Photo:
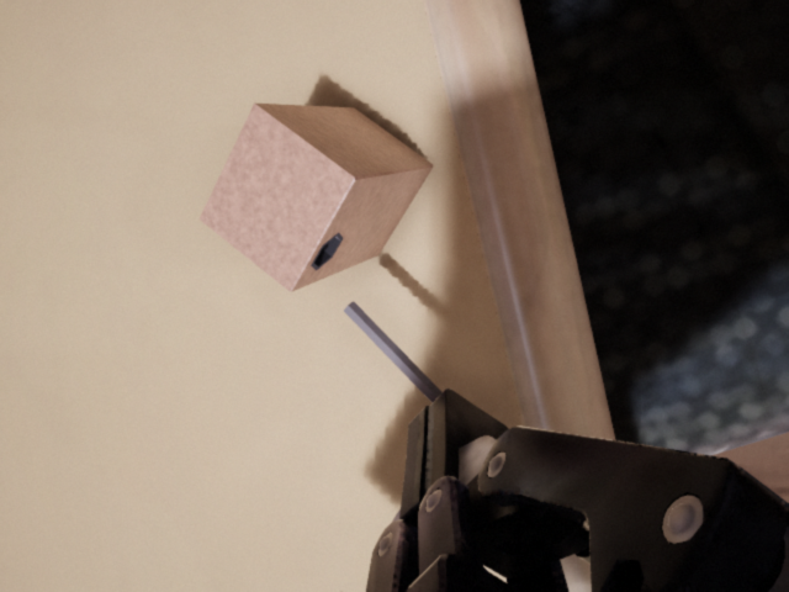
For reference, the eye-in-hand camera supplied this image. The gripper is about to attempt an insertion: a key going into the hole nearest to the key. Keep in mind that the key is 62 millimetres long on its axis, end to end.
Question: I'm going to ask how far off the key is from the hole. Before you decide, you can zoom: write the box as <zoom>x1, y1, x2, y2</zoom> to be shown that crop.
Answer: <zoom>240, 180, 470, 410</zoom>
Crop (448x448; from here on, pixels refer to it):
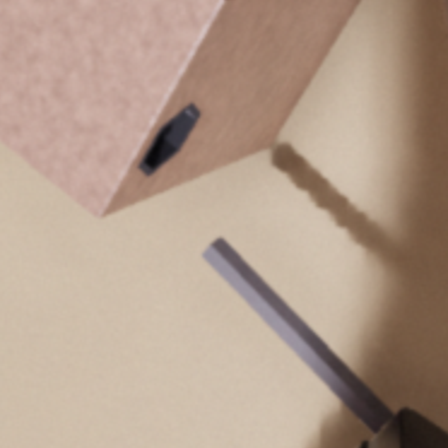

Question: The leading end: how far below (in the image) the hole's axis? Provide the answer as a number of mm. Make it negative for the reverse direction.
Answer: 8

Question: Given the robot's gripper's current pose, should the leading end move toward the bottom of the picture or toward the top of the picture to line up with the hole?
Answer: Up

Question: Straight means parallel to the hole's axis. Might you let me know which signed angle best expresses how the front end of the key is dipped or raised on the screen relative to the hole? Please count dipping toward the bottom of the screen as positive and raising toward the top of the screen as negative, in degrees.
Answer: -8°

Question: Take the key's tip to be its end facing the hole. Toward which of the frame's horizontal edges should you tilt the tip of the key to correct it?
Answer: Toward the bottom edge

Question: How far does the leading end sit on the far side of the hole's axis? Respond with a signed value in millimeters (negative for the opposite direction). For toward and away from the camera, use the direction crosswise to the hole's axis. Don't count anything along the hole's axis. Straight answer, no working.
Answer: 12
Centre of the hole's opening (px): x=170, y=140
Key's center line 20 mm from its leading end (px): x=310, y=349
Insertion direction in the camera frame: [-0.78, -0.60, 0.18]
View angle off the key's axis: 76°
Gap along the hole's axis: 11 mm
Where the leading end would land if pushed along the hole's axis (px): x=153, y=201
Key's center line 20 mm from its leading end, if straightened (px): x=323, y=334
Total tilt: 8°
